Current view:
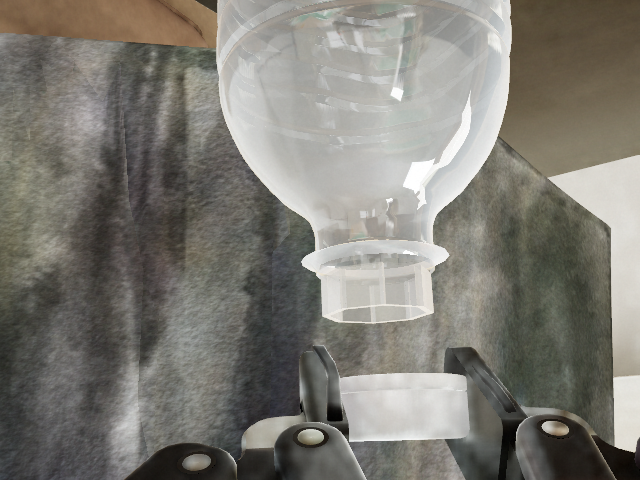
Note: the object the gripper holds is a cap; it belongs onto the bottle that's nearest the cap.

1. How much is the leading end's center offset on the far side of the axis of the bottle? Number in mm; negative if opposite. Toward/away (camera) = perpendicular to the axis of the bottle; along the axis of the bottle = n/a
3.6
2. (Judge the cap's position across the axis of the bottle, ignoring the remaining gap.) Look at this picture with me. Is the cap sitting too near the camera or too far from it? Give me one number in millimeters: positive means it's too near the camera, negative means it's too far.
-3.6 mm
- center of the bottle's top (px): (378, 314)
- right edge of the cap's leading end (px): (465, 377)
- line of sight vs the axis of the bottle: 80°
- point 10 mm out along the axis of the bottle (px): (381, 362)
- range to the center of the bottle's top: 15.7 cm
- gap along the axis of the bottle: 13.2 mm
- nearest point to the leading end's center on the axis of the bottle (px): (382, 378)
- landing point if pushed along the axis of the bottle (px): (392, 316)
